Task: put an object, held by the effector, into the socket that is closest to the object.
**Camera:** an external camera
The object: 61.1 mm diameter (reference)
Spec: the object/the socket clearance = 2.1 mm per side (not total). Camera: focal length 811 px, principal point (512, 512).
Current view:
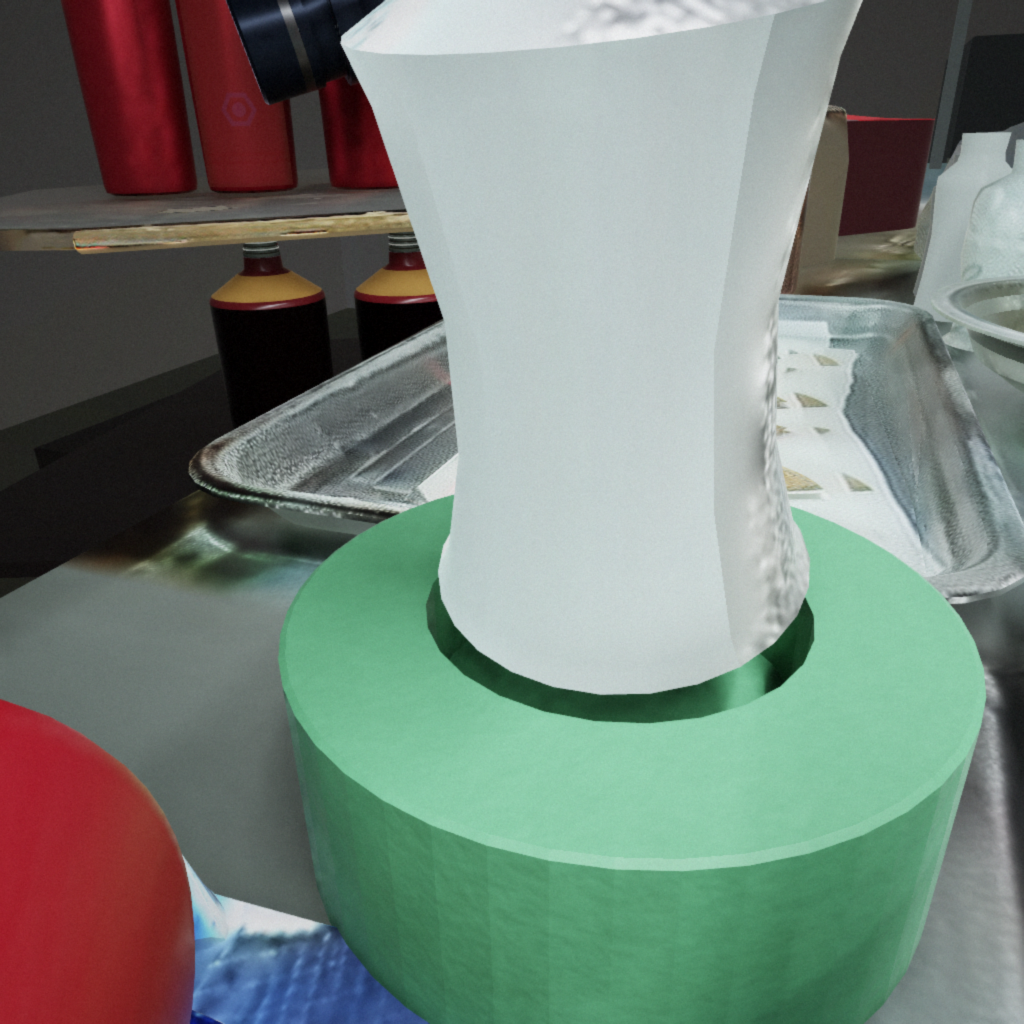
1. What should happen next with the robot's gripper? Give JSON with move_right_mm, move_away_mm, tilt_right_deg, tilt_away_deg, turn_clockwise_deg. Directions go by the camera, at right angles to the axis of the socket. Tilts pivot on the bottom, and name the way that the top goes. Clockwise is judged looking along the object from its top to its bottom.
{"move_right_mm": -0.1, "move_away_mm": -0.1, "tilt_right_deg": 4, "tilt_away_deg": 13, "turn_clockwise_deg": 0}
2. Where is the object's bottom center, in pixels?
(617, 551)
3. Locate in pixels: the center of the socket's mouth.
(615, 598)
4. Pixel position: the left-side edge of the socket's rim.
(430, 588)
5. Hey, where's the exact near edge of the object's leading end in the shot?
(615, 695)
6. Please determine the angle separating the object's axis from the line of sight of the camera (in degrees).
49
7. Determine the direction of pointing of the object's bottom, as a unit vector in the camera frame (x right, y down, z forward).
[0.11, 0.79, 0.61]
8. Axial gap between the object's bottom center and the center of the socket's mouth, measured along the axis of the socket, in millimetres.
9 mm
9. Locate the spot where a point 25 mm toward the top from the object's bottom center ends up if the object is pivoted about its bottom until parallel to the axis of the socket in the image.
(623, 409)
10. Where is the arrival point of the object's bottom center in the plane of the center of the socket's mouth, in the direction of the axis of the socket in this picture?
(616, 598)
